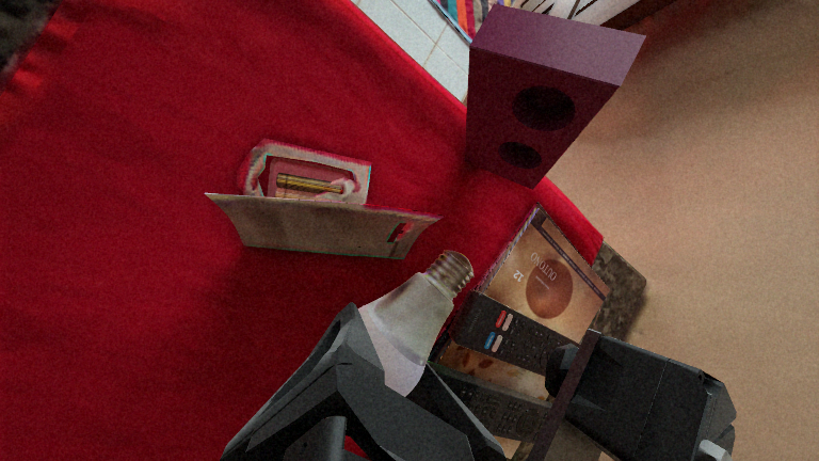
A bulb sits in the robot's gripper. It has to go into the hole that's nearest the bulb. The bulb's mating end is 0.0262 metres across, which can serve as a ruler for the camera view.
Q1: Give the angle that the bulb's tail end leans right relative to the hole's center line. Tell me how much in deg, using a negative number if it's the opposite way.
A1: -13.1
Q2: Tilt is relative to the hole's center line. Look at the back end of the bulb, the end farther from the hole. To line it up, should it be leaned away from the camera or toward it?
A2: Away
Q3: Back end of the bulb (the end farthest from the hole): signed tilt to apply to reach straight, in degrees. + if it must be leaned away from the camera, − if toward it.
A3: 4.9°
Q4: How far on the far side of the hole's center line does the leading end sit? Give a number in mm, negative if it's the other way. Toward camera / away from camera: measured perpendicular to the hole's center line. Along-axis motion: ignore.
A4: 0
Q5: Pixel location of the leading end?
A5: (464, 256)
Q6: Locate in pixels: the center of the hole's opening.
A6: (518, 156)
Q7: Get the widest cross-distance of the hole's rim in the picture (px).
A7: 46 px
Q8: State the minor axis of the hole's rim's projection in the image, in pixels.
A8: 24 px
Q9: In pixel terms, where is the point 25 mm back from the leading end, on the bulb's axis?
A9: (439, 284)
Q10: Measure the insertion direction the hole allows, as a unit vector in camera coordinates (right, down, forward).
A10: [0.49, -0.87, 0.07]
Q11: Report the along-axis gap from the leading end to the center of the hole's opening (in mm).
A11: 80 mm
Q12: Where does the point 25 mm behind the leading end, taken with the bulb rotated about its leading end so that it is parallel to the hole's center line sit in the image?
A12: (446, 290)
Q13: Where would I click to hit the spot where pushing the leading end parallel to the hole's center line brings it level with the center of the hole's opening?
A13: (518, 156)
